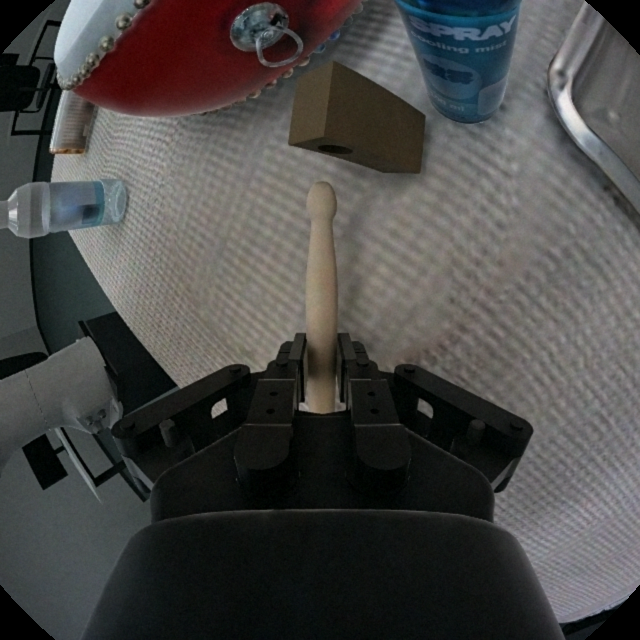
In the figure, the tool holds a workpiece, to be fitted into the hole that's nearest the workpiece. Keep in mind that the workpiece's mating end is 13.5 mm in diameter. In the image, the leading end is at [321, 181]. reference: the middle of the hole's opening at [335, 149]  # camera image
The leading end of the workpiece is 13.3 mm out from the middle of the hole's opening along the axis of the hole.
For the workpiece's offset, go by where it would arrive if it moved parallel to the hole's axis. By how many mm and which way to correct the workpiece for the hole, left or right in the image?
4 mm right

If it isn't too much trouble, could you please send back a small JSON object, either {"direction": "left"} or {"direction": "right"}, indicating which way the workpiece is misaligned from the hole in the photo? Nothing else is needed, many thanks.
{"direction": "left"}

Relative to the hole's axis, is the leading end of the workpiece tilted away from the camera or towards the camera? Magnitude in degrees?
Towards, 3 degrees

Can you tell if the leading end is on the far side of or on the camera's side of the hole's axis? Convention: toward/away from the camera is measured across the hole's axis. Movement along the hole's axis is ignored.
Far side

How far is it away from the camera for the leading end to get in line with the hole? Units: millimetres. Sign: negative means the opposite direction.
-8

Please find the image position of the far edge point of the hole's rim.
[334, 153]

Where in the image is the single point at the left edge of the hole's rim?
[317, 147]

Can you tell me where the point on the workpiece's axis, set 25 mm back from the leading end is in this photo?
[321, 236]

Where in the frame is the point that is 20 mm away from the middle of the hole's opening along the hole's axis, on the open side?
[329, 195]

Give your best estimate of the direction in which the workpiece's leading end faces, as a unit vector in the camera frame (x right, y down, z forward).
[0.00, -0.92, -0.39]

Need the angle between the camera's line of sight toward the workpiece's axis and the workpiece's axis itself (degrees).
85 degrees

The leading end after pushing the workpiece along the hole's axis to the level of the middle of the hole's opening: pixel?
[325, 152]

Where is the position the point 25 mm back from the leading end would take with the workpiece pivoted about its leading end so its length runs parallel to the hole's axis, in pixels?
[315, 236]

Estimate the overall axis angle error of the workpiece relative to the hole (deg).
7 degrees
